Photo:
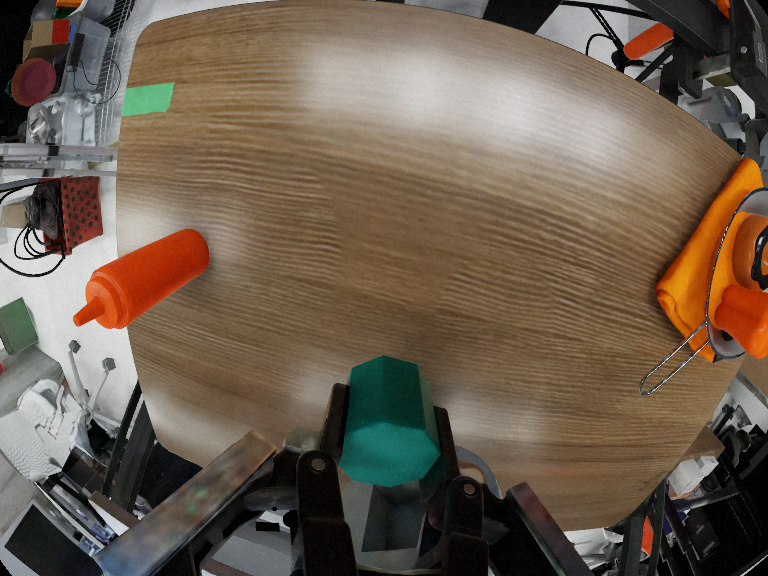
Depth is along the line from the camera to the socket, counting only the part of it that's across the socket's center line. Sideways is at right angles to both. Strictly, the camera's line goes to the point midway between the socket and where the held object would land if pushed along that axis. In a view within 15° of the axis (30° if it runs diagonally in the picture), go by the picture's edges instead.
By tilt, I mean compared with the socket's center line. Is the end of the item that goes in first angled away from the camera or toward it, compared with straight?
away

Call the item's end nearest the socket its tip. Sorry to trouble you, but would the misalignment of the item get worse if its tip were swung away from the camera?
Yes

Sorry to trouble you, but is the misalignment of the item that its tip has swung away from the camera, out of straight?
Yes

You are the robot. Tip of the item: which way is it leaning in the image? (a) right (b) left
a

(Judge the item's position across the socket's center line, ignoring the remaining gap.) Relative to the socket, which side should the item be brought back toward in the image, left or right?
Left

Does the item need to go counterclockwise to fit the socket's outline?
No

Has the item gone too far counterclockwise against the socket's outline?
Yes

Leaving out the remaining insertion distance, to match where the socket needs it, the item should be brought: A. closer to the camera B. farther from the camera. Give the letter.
A

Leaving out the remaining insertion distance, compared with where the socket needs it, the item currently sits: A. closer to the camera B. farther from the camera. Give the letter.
B
